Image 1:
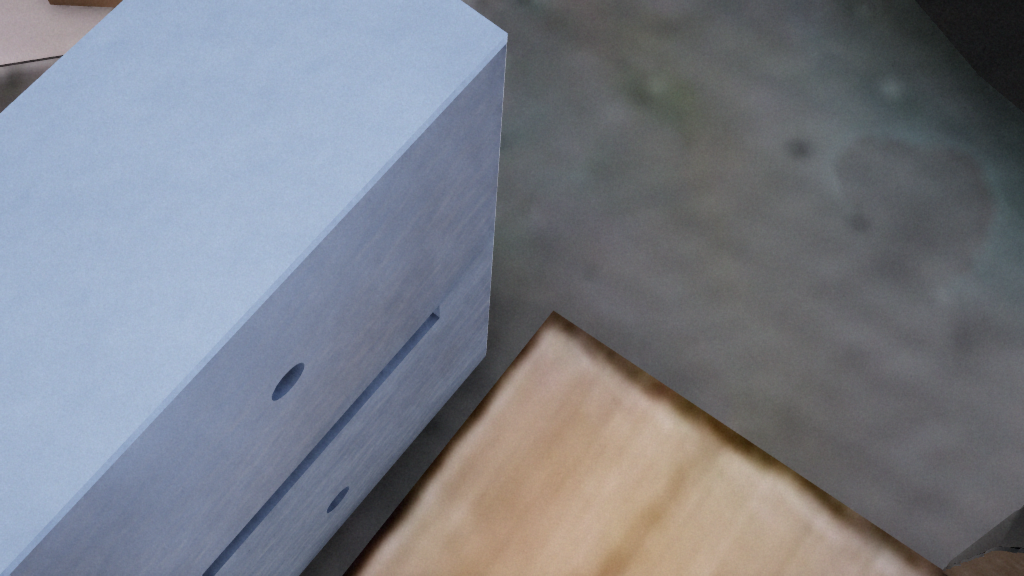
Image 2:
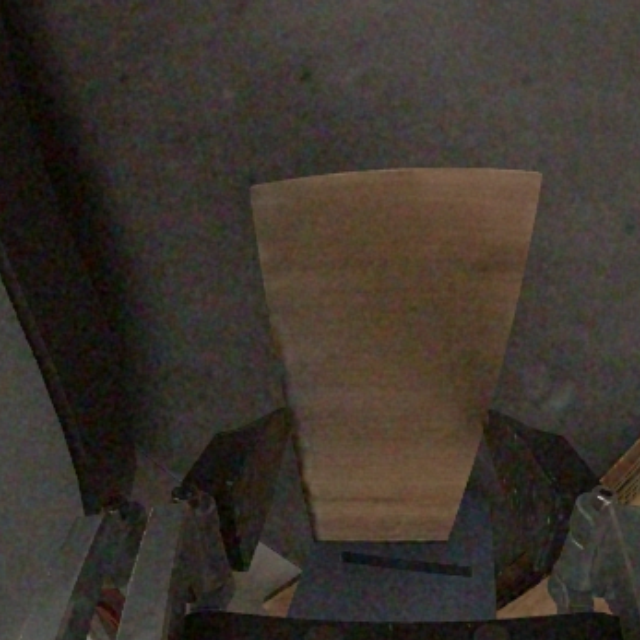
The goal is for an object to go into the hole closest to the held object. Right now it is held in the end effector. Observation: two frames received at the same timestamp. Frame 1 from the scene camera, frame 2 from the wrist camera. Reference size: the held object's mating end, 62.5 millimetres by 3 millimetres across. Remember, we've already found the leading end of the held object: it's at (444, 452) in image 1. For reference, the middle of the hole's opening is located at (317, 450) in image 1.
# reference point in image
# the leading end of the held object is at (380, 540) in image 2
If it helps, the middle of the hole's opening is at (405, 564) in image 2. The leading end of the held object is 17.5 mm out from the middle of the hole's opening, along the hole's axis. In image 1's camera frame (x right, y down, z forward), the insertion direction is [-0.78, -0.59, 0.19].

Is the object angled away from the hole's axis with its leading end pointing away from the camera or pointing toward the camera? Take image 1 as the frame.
away
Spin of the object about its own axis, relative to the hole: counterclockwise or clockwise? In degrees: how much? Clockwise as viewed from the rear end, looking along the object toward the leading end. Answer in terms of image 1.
counterclockwise, 9°
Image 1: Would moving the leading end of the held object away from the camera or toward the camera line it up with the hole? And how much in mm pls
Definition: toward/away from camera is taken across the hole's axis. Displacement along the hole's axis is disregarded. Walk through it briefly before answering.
Image 1: leading end at (444, 452), hole at (317, 450)
Image 2: leading end at (380, 540), hole at (405, 564)
Let g be the gap along the axis, d the offset away from image 1's camera, and s the offset downward in image 1
s ≈ -13.4 mm
In image 1 it looks 17.0 mm out along the axis: 0.97 g + 0.23 d + 0.01 s = 17.0
In image 2 it looks 9.9 mm out along the axis: 0.64 g + 0.76 d + 0.12 s = 9.9
Solving: g = 17.6 mm, d = 0.3 mm
Answer: toward, 0.3 mm
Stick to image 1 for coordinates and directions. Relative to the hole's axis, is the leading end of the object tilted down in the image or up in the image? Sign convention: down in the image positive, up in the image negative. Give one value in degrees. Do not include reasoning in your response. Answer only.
0
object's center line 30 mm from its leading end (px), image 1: (577, 556)
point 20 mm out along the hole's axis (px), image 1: (405, 523)
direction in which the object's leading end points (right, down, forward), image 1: [-0.75, -0.51, 0.43]
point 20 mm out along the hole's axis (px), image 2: (409, 537)
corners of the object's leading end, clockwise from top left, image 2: (314, 536), (445, 537), (446, 543), (313, 541)
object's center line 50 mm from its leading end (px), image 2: (385, 476)
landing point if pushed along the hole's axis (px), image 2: (378, 563)
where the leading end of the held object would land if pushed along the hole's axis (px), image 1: (366, 391)
